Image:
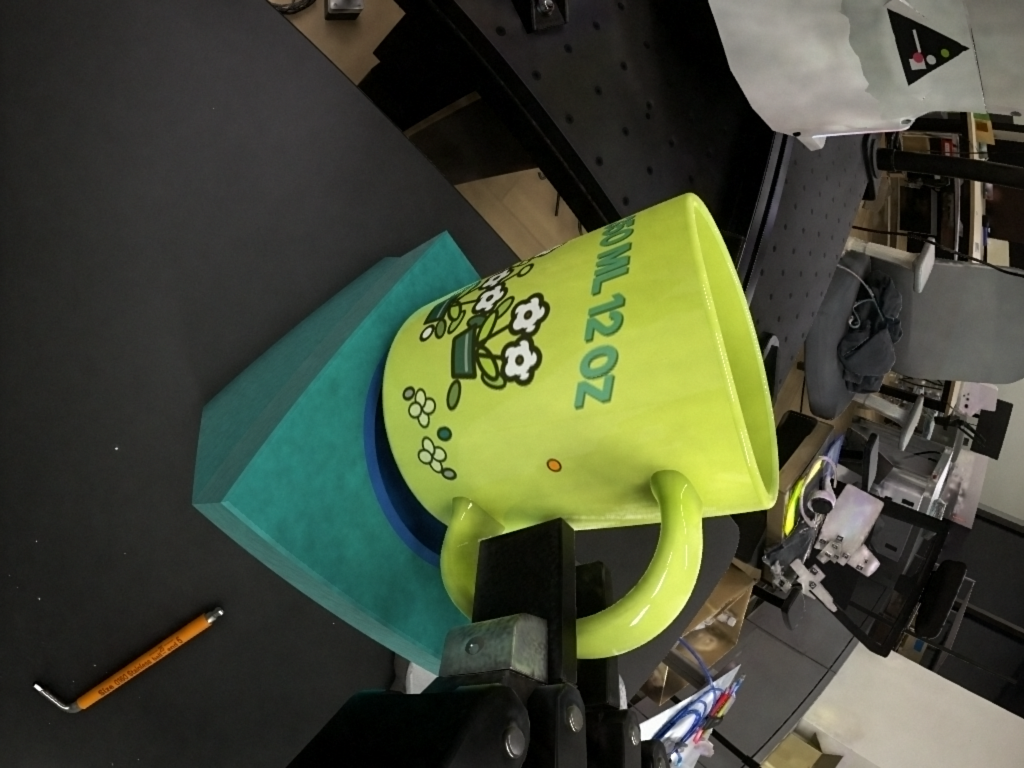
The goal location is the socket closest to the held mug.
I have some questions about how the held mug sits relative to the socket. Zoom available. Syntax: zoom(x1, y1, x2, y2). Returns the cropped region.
zoom(180, 120, 800, 740)
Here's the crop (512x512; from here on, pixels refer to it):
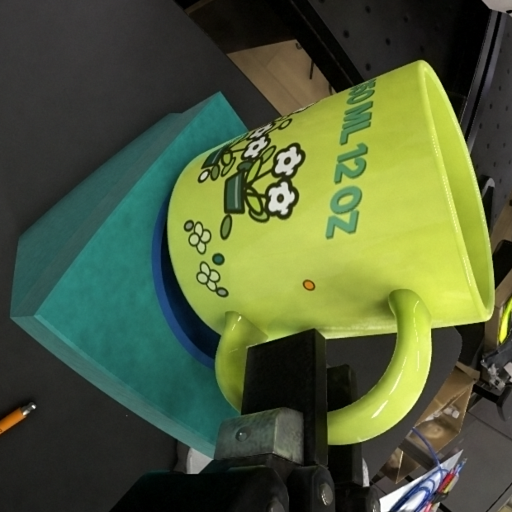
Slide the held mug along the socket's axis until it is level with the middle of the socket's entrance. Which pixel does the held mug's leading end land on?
[230, 247]
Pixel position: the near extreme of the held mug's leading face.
[167, 257]
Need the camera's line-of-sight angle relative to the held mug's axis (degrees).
50.8°
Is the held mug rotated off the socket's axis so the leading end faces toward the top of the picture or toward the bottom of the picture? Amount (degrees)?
down, 0.1°
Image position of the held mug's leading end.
[241, 244]
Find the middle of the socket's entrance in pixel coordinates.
[239, 267]
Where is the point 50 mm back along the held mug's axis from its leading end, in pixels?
[345, 218]
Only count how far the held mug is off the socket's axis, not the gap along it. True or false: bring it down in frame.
True
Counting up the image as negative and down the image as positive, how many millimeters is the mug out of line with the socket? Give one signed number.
-9.9 mm
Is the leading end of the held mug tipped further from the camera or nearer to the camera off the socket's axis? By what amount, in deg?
nearer, 1.8°
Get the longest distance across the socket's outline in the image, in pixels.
193 px
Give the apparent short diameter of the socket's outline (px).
132 px
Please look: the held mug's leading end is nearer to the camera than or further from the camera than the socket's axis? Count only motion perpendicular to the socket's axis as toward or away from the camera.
nearer
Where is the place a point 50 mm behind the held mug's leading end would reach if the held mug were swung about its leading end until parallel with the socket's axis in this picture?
[343, 218]
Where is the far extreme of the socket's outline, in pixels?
[292, 254]
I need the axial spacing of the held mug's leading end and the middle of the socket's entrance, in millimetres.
6.7 mm
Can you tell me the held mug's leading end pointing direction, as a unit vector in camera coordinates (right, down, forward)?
[-0.80, 0.23, 0.55]
